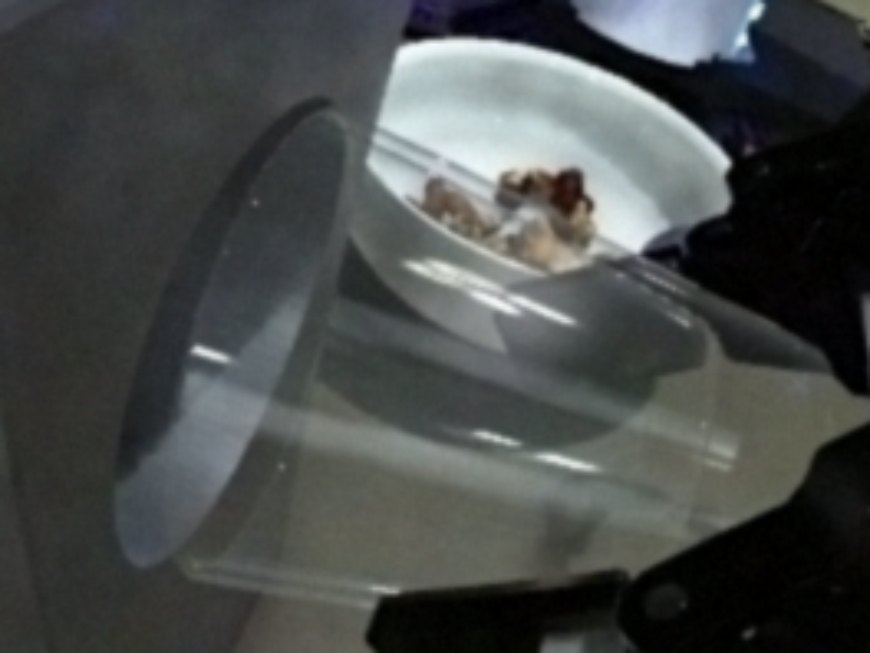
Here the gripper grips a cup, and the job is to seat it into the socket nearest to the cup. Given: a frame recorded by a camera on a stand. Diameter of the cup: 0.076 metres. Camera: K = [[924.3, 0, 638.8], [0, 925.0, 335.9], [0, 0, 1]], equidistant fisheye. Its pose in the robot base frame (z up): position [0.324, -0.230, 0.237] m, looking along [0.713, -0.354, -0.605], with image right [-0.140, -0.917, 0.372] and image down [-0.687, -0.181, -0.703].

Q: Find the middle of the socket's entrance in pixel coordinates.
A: (240, 335)
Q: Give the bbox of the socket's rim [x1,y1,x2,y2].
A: [113, 98, 345, 565]
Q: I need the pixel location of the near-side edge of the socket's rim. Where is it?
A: (160, 300)
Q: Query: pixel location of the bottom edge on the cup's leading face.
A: (204, 575)
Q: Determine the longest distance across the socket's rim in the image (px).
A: 504
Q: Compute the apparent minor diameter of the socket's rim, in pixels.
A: 139
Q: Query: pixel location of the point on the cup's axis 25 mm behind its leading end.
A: (418, 392)
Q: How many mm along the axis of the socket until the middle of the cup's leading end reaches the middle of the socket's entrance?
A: 4.8 mm
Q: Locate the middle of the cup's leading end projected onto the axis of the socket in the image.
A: (267, 347)
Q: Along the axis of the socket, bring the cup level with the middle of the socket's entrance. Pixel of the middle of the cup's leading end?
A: (242, 332)
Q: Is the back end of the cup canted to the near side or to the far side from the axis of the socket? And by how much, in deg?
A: 1 degree to the near side
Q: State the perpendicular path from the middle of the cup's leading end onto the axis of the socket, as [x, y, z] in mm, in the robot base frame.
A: [-0.8, 0.2, 0.1]
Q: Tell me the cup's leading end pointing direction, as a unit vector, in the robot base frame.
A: [0.25, 0.97, -0.07]
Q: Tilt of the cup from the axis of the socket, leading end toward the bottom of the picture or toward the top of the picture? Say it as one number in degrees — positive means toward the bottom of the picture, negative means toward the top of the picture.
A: 5
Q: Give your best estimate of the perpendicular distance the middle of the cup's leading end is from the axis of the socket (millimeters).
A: 0.8
